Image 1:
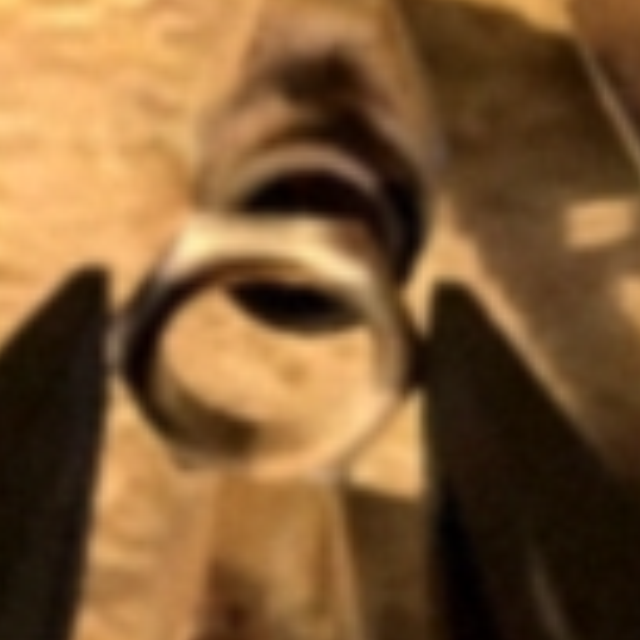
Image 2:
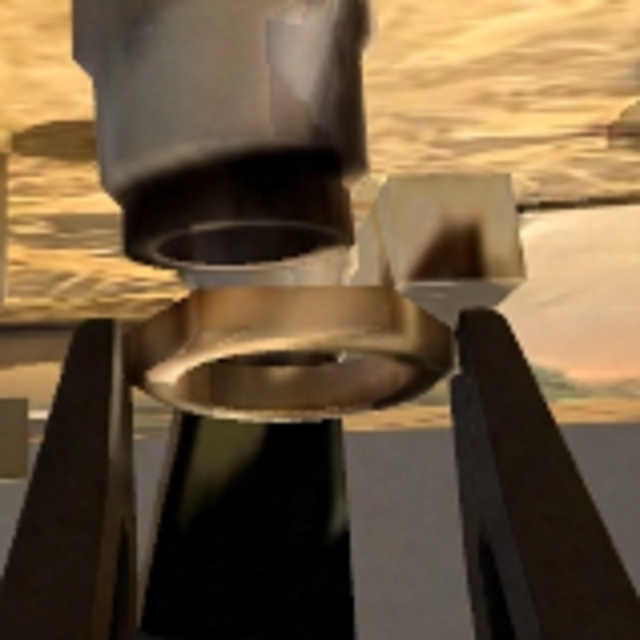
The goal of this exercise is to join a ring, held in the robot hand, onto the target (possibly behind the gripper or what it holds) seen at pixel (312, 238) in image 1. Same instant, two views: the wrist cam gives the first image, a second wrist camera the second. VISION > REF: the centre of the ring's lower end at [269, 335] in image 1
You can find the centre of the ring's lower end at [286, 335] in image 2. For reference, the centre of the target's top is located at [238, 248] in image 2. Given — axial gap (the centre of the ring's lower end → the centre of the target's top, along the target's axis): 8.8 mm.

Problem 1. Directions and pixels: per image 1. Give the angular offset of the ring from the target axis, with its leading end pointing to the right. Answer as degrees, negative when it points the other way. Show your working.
Leading end at [269, 335]
10 mm back along its center line: [264, 423]
If it were straight, that would be at [263, 410]
The difference has a component of 2.0 px to the right
At about 12.22 px/mm, that's 2.0 / 12.22 = 0.2 mm
Its tail end leans asin(0.2 / 10) = 1° that way, so its leading end points to the left
Answer: -1

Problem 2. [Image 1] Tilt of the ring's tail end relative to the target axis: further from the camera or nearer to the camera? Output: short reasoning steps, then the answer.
Leading end at [269, 335]
10 mm back along its center line: [264, 423]
If it were straight, that would be at [263, 410]
The difference has a component of 14.1 px further from the camera
At about 10.89 px/mm, that's 14.1 / 10.89 = 1.3 mm
Its tail end leans asin(1.3 / 10) = 7° that way, so its leading end points nearer to the camera
Answer: further

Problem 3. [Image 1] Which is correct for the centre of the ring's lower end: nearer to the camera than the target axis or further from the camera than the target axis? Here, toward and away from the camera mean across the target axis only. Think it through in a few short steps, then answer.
Image 1: leading end at [269, 335], target at [312, 238]
Image 2: leading end at [286, 335], target at [238, 248]
Let g be the gap along the axis, d the offset away from image 1's camera, and s the offset to the right in image 1
s ≈ -3.5 mm
In image 1 it looks 8.4 mm out along the axis: 0.5 g + 0.87 d + 0.03 s = 8.4
In image 2 it looks 7.5 mm out along the axis: 0.97 g - 0.22 d = 7.5
Solving: g = 8.8 mm, d = 4.7 mm
Answer: further
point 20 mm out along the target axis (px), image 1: [309, 370]
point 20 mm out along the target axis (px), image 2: [254, 482]
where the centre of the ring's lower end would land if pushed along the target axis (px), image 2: [277, 233]
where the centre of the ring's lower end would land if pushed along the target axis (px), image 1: [273, 280]
